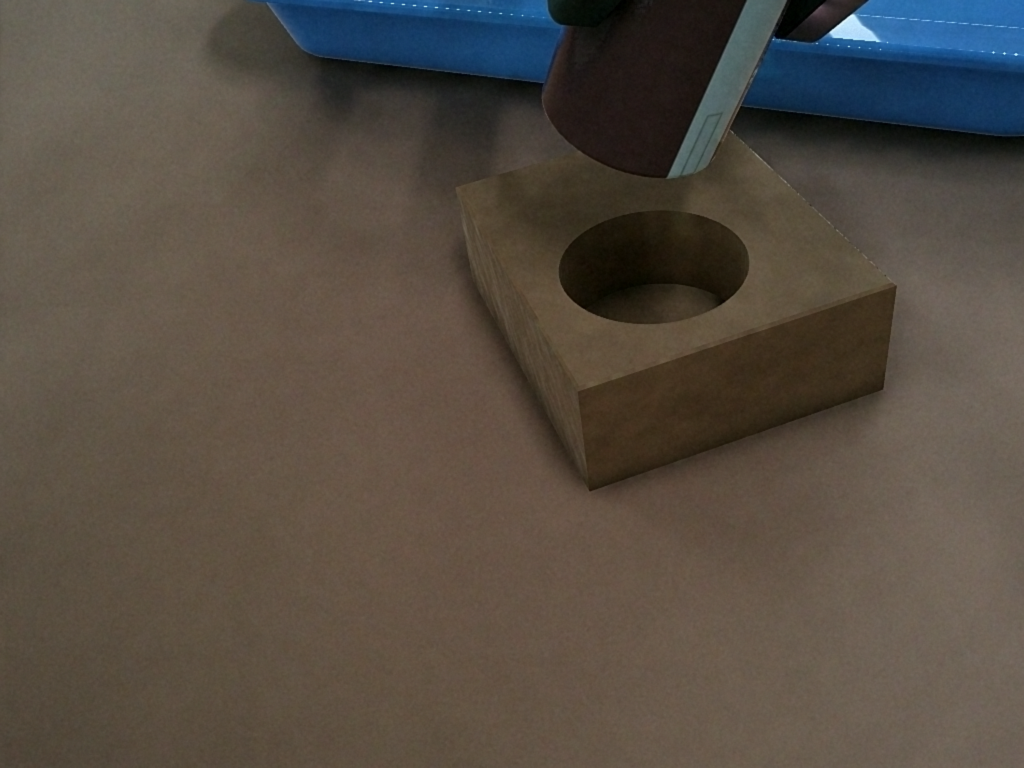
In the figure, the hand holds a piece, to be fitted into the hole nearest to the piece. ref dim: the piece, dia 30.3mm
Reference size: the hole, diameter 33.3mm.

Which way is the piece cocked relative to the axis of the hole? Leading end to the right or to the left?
Left
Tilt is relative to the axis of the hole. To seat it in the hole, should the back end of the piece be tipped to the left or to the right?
left
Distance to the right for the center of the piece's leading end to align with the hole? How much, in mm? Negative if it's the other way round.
2.5
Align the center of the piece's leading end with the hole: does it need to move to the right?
Yes
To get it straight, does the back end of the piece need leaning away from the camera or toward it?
Away from the camera
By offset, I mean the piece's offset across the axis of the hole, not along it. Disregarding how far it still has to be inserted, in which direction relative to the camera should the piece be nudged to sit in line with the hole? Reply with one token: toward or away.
toward
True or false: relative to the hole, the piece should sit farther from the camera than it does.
False
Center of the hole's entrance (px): (652, 263)
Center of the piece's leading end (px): (629, 121)
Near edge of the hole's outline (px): (656, 323)
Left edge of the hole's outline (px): (558, 270)
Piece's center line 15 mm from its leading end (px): (661, 41)
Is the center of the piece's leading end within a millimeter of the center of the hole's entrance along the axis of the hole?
No
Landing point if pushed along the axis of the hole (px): (637, 253)
